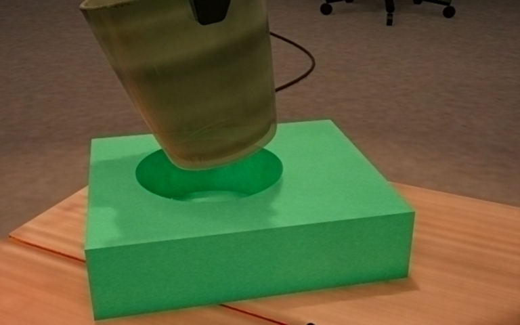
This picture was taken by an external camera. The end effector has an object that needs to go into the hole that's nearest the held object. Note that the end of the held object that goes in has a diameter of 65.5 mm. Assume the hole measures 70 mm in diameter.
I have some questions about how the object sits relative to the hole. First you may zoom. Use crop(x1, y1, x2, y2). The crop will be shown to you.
crop(10, 0, 330, 320)
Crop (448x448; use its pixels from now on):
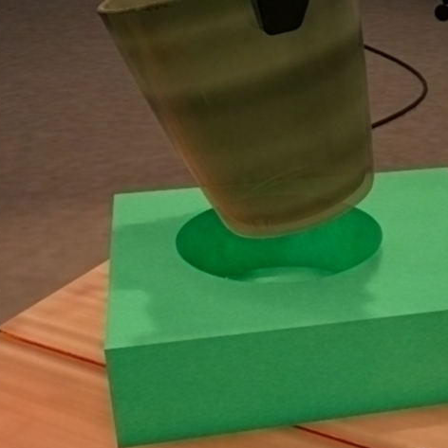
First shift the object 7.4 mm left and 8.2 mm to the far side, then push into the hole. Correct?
Not yet. That move goes the wrong way. Tilt the object's tail end 16° right, pivoting on its leading end. Move the object 7.4 mm left and 8.2 mm to the near side. Then push it straight in.
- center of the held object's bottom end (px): (300, 202)
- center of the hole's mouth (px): (279, 234)
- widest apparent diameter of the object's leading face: 154 px
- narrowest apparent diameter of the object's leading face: 57 px
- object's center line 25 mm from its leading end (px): (278, 136)
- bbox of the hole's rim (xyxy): [175, 195, 382, 283]
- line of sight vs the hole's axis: 65°
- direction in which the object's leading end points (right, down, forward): [0.27, 0.87, 0.41]
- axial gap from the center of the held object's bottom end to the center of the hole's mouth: 8.1 mm
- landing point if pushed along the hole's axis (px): (301, 223)
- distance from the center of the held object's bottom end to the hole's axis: 11.1 mm
